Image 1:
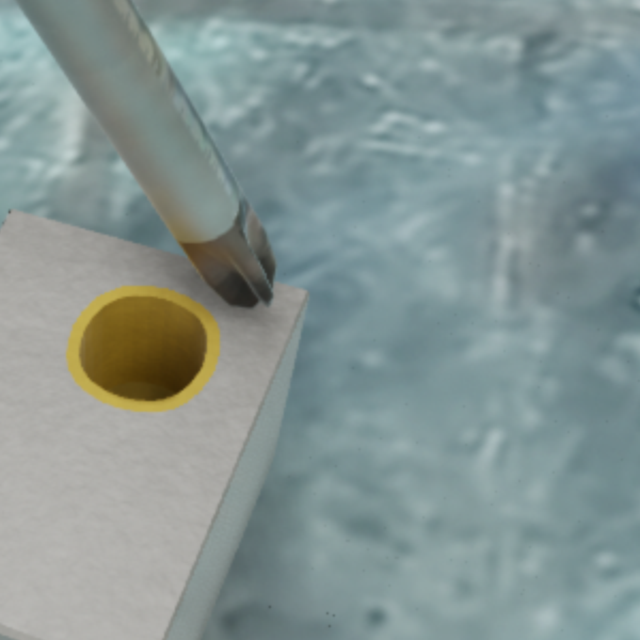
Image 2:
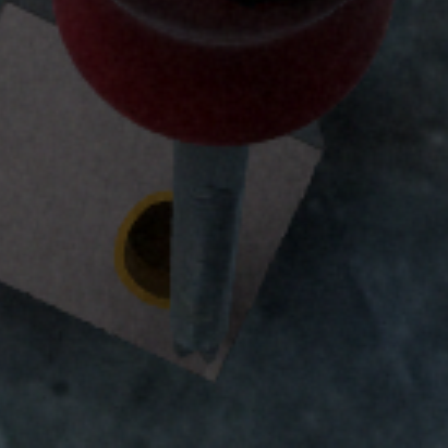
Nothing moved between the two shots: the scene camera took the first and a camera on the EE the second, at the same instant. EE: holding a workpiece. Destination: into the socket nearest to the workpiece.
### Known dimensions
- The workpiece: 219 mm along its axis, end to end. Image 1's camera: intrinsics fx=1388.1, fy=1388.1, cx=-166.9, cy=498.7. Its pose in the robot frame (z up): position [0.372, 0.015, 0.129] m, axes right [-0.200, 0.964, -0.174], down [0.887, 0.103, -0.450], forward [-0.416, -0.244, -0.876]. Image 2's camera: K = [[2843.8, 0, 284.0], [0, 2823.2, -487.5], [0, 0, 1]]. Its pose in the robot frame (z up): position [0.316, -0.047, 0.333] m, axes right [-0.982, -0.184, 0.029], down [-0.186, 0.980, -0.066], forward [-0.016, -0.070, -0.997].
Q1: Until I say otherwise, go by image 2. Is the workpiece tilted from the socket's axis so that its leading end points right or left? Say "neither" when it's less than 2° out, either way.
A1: neither
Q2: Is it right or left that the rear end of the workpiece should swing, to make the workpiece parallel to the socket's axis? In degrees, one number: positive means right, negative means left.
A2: -0.7
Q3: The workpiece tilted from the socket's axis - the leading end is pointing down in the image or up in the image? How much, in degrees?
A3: Down, 22.9°
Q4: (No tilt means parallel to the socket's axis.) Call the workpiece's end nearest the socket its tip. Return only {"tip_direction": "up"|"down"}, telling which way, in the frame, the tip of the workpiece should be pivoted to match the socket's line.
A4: {"tip_direction": "up"}
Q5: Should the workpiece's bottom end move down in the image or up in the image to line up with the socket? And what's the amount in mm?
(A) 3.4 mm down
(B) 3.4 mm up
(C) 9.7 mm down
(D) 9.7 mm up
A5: D
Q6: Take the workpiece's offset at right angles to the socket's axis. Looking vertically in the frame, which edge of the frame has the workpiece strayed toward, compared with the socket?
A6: The bottom edge
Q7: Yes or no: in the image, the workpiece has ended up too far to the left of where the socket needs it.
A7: No
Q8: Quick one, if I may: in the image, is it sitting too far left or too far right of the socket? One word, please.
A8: right
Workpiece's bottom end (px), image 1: (261,299)
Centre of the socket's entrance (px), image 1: (142,347)
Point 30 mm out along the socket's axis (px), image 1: (153,91)
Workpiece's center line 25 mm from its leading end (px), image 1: (146,113)
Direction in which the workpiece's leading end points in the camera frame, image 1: [0.54, 0.40, 0.74]
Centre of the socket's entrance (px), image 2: (173,250)
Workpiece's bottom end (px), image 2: (197,347)
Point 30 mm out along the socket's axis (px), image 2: (170,312)
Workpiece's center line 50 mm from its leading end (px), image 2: (204,243)
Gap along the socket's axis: 1.7 mm
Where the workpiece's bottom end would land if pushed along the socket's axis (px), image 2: (197,343)
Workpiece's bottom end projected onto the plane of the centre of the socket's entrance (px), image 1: (259,311)
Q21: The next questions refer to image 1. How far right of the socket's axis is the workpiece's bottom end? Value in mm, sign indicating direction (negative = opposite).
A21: 9.0
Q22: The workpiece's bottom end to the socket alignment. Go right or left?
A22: Left
